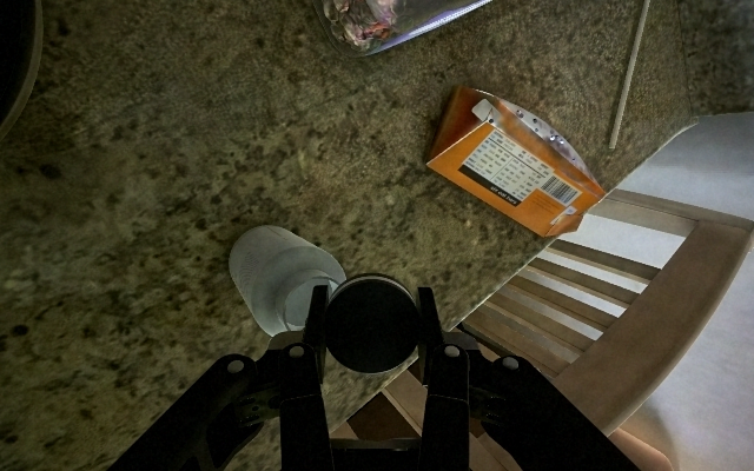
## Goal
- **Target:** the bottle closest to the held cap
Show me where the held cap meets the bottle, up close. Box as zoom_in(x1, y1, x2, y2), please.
zoom_in(240, 200, 470, 430)
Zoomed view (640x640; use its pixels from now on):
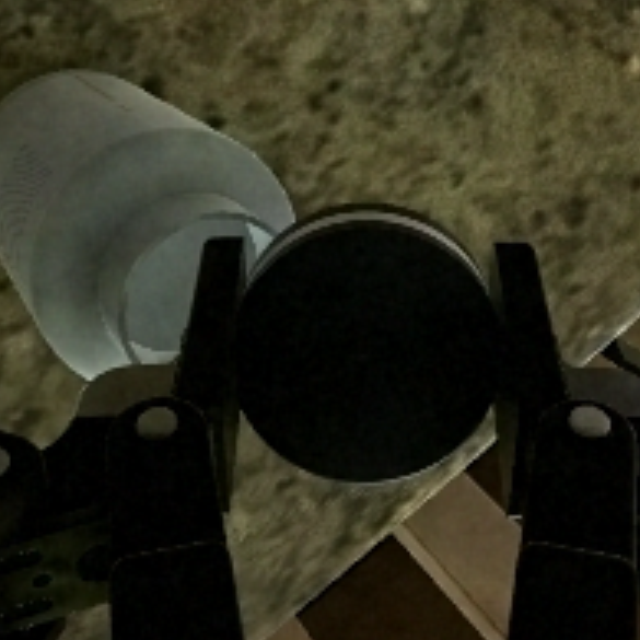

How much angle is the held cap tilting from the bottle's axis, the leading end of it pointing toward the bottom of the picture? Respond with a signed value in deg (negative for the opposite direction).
0

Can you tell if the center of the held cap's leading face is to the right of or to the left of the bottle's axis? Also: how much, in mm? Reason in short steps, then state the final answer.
Leading end at (365, 323), bottle at (213, 304)
Gap along the axis ≈ 20.3 mm
Pushed straight on, it lands at (312, 283)
Its miss has a component of 100.3 px right
Scale that way ≈ 5.61 px/mm
Offset = 100.3 / 5.61 = 17.9 mm
Final answer: Right, 17.9 mm

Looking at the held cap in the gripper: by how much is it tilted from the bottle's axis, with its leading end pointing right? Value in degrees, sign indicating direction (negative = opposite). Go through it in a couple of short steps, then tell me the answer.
Leading end at (365, 323)
10 mm back along its center line: (366, 349)
If it were straight, that would be at (396, 346)
The difference has a component of 27.3 px left
At about 6.1 px/mm, that's 27.3 / 6.1 = 4.5 mm
Its rear end leans asin(4.5 / 10) = 27° that way, so its leading end points right
Final answer: 27
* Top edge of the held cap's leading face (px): (365, 200)
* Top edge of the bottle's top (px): (210, 212)
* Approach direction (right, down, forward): [-0.47, -0.16, 0.87]
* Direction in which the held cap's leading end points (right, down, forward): [-0.02, -0.19, 0.98]
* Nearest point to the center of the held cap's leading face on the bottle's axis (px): (258, 348)
